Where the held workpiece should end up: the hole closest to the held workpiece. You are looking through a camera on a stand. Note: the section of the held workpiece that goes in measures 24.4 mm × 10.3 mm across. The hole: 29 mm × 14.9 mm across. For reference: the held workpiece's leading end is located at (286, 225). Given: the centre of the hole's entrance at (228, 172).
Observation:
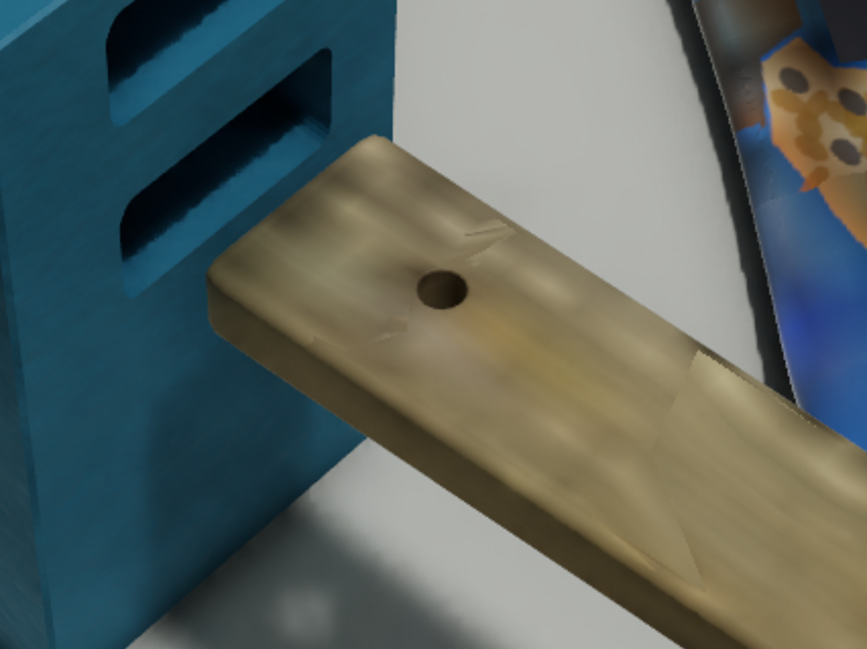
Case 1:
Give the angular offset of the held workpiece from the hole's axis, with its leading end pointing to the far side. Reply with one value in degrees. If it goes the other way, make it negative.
1
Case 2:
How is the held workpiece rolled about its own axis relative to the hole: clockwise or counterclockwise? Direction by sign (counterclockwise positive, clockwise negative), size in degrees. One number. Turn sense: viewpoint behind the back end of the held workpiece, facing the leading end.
0
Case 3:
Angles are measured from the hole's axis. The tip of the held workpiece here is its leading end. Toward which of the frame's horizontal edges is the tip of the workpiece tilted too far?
Toward the bottom edge
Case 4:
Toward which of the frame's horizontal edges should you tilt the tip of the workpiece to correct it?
Toward the top edge
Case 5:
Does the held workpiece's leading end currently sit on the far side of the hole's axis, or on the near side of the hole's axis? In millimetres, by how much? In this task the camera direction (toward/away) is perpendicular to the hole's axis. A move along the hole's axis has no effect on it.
2 mm to the far side
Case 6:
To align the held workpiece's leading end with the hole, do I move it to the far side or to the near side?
near side
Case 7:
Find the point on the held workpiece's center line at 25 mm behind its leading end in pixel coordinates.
(483, 363)
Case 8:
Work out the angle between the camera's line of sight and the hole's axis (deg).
63
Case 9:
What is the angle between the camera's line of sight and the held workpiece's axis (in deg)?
63
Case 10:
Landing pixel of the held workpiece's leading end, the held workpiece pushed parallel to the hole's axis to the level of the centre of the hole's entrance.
(232, 184)
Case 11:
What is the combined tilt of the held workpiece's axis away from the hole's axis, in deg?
2
